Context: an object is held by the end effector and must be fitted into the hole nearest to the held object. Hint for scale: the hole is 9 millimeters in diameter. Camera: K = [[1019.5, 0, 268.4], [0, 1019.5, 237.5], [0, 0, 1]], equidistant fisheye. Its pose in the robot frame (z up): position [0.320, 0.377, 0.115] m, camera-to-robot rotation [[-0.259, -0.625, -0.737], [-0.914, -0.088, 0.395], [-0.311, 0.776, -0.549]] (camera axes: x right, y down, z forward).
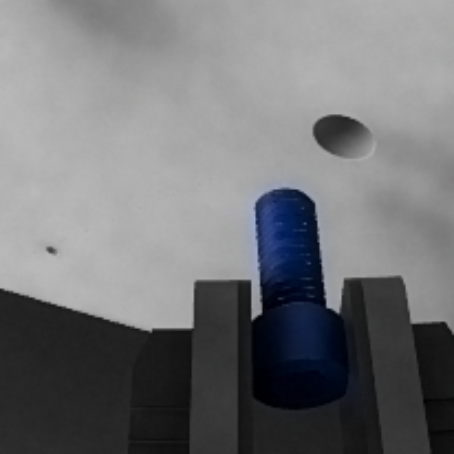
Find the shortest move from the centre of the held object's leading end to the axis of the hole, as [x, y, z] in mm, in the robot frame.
[-1.3, -4.1, 0.0]
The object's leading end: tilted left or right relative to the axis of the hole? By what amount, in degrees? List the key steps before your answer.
Leading end at [285, 206]
20 mm back along its center line: [296, 330]
If it were straight, that would be at [236, 327]
The difference has a component of 56.5 px right
At about 8.01 px/mm, that's 56.5 / 8.01 = 7.1 mm
Its back end leans asin(7.1 / 20) = 21° that way, so its leading end points left
So: left, 21 degrees
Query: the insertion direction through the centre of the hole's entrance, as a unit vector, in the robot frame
[0.00, 0.00, -1.00]
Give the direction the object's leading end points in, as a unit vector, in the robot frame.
[0.06, 0.36, -0.93]
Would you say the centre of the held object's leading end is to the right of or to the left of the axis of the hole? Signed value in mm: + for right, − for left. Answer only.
-4.3
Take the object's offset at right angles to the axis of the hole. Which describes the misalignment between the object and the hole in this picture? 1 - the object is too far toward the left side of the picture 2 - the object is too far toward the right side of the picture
1
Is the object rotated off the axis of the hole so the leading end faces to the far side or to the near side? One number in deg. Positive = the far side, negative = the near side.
7
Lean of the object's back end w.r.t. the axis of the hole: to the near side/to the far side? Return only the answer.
near side
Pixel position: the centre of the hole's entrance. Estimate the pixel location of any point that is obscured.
[343, 138]
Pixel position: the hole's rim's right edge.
[373, 149]
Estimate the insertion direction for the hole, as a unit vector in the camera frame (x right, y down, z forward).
[0.31, -0.78, 0.55]
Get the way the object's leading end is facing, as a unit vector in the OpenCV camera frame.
[-0.06, -0.79, 0.61]
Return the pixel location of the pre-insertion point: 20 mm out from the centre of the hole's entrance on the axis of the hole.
[303, 247]
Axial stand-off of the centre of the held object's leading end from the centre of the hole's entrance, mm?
14.4 mm
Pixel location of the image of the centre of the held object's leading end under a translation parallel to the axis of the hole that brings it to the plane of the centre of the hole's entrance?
[315, 130]
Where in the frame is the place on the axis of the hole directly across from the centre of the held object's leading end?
[315, 214]
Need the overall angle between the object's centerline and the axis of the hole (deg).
22 degrees
